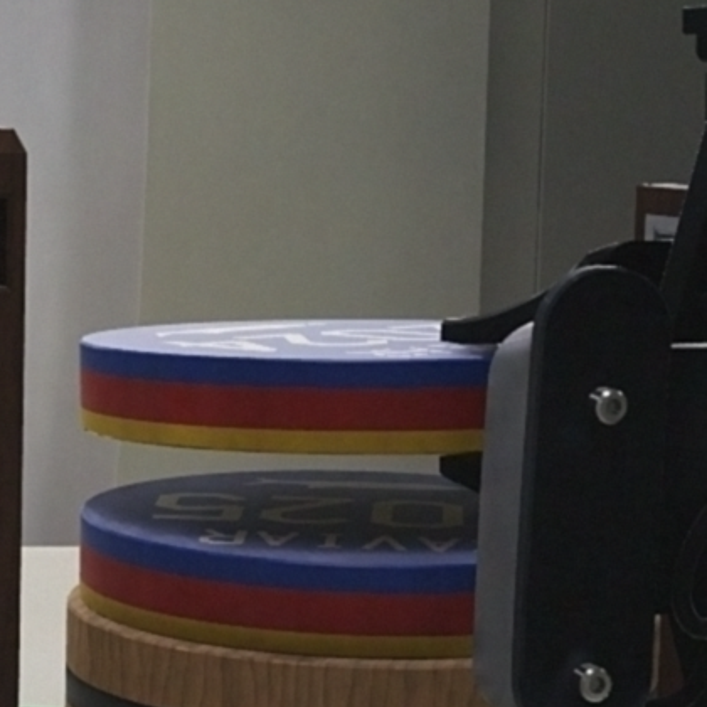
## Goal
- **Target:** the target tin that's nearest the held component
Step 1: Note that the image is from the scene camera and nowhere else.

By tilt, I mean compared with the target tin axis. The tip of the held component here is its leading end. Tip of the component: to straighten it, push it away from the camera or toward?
Away

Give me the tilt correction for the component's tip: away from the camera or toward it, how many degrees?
Away from the camera, 2°

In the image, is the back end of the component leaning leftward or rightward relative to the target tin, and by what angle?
Leftward, 2°

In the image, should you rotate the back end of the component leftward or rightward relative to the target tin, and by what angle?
Rightward, 2°

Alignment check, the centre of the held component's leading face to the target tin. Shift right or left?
Right

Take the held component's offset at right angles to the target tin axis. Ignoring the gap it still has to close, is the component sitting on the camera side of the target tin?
No

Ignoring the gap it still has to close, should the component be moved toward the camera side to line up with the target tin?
Yes

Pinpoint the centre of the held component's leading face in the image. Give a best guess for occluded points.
(359, 424)

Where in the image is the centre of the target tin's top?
(362, 513)

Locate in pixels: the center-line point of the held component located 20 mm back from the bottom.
(359, 337)

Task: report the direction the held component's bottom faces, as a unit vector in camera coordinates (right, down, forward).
[0.00, 1.00, 0.10]

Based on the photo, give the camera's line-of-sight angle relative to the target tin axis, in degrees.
81°

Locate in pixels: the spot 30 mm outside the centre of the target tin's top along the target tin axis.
(366, 382)

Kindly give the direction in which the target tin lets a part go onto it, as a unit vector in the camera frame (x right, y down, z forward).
[-0.02, 0.99, 0.14]

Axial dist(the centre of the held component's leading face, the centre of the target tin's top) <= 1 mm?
No

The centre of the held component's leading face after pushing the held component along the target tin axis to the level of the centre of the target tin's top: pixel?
(356, 506)

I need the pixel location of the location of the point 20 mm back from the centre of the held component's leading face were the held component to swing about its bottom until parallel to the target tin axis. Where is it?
(361, 338)

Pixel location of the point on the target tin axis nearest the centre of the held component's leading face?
(364, 430)
